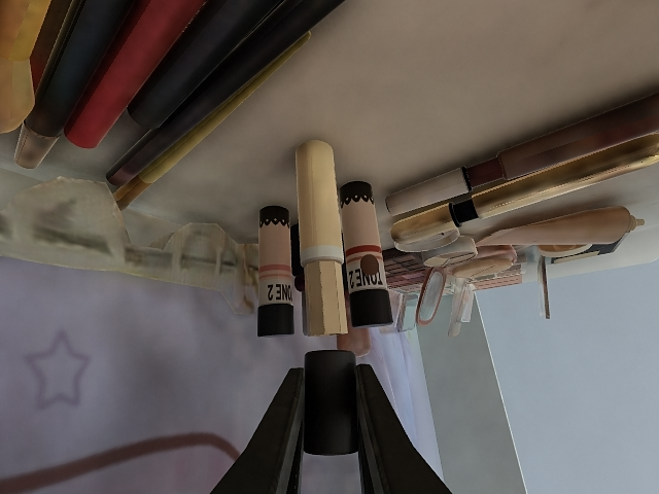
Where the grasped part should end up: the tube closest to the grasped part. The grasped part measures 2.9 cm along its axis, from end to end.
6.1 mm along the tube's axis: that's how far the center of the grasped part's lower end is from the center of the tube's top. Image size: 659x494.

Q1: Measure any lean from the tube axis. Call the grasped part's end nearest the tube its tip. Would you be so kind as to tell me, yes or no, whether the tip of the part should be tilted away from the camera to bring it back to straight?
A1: No
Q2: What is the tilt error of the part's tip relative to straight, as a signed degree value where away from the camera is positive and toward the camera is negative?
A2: +7.4°
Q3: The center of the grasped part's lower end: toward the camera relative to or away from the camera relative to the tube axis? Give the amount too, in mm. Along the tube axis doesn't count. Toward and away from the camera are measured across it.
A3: Hard to tell from this view: somewhere between 8 mm toward and 23 mm away. A closer look or another angle would help.
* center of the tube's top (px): (327, 334)
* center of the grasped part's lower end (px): (330, 353)
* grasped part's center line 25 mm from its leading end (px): (331, 435)
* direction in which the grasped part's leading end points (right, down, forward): [-0.01, -0.89, 0.46]
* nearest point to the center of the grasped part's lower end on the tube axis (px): (329, 353)
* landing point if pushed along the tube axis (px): (328, 335)
